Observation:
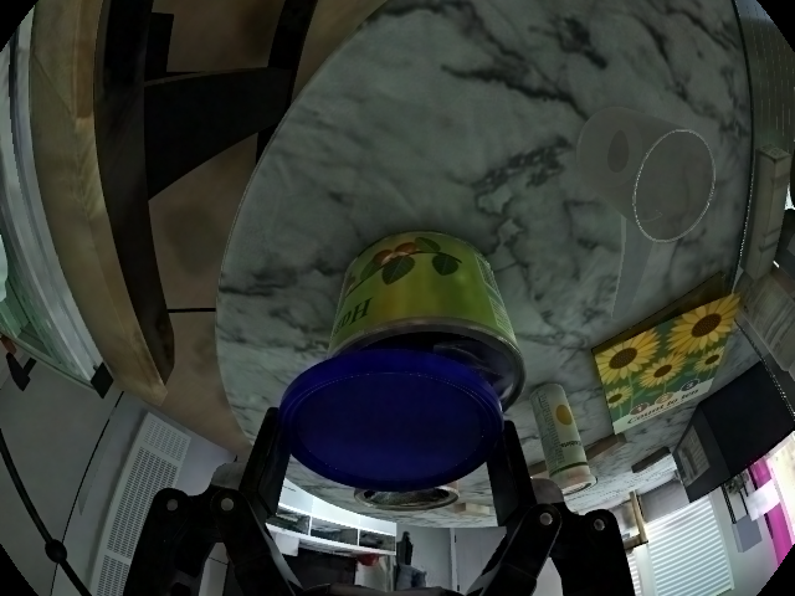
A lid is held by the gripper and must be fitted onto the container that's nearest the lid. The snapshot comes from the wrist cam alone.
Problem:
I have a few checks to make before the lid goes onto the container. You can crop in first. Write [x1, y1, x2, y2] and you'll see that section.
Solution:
[150, 146, 600, 596]
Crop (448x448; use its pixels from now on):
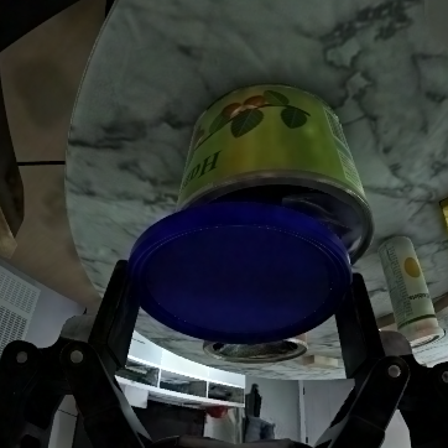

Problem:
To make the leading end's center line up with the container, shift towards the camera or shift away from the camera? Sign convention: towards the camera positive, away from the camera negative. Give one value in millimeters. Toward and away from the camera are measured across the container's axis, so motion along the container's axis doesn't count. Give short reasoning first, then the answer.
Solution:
Leading end at x=238, y=284, container at x=273, y=249
Gap along the axis ≈ 13.8 mm
Pushed straight on, it lands at x=239, y=254
Its miss has a component of 5.3 px away from the camera
Scale that way ≈ 1.29 px/mm
Offset = 5.3 / 1.29 = 4.1 mm
So: +4.1

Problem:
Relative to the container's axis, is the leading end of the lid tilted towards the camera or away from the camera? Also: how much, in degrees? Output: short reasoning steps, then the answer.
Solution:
If it were straight, the lid would be seen about 63° from end-on
It's seen about 55° from end-on
Its tail end leans 63 - 55 = 8° towards the camera, so its leading end points away from the camera
So: 8° away
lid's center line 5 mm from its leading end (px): x=238, y=294
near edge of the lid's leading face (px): x=232, y=200
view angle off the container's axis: 57°
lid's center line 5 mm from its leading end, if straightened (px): x=238, y=295
